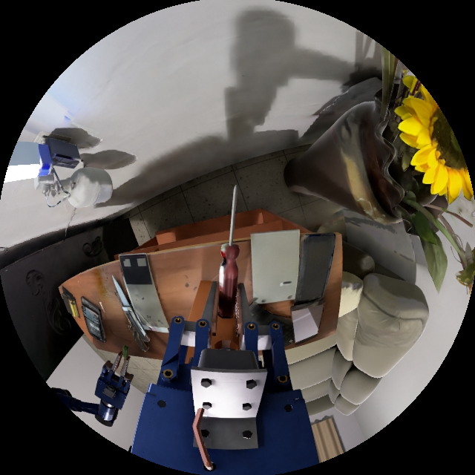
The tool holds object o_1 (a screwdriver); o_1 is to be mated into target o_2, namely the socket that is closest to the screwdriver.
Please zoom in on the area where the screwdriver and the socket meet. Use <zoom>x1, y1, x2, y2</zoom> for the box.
<zoom>170, 250, 270, 350</zoom>
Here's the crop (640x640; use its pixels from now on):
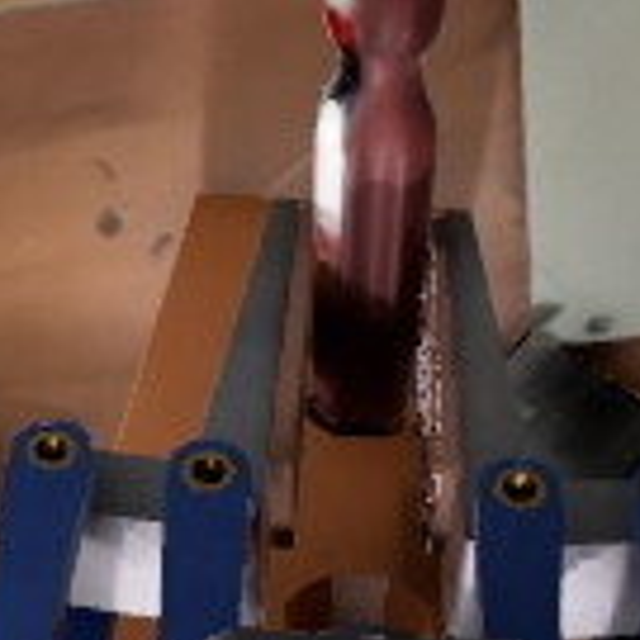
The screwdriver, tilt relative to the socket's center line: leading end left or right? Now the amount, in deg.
1 degree left
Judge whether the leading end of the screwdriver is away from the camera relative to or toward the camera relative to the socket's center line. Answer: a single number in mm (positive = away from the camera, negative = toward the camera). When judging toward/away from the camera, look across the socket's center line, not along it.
-4.1
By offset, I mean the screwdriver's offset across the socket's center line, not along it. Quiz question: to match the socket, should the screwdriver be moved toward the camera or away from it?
Away from it
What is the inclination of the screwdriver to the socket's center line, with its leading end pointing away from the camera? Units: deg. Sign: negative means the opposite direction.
6
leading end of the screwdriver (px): (361, 393)
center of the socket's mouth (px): (363, 397)
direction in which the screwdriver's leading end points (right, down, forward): [-0.08, 0.93, 0.35]
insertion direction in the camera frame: [-0.07, 0.96, 0.25]
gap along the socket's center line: 4.6 mm
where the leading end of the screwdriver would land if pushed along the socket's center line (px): (360, 412)
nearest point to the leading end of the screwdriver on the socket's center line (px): (364, 379)
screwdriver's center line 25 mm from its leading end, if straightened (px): (367, 280)
